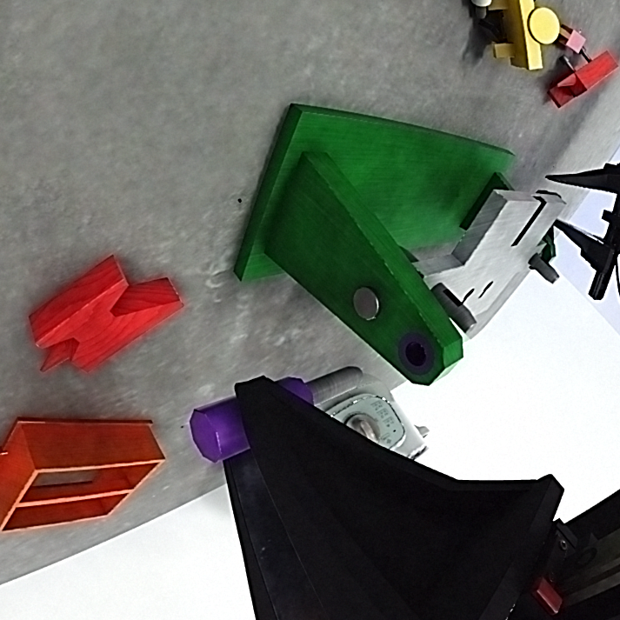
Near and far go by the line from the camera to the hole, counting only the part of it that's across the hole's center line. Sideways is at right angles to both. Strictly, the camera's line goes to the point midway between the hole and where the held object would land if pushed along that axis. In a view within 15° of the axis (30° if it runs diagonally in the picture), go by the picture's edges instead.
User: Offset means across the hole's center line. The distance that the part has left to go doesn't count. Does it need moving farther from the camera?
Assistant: No.
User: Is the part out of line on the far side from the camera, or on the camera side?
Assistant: On the far side from the camera, 2 mm.
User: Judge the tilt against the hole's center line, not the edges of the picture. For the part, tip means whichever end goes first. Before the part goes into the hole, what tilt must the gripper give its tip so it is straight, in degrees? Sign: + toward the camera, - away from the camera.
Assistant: +7°
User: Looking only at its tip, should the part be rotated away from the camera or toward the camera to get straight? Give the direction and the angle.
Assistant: Toward the camera, 7°
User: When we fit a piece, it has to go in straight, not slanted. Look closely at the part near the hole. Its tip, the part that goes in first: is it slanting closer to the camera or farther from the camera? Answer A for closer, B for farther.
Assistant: B
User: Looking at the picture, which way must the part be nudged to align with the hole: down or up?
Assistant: Down
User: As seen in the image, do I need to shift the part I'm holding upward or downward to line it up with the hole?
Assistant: downward
